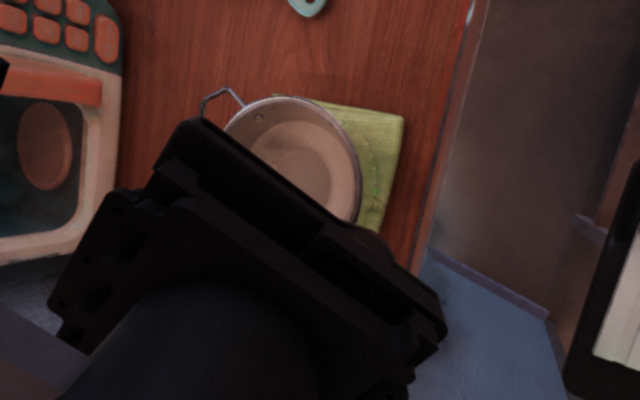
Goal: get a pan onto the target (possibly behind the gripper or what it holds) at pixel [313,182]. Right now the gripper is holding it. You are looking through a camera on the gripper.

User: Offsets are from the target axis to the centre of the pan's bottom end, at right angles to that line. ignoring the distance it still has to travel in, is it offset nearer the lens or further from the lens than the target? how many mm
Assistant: nearer the lens, 7 mm
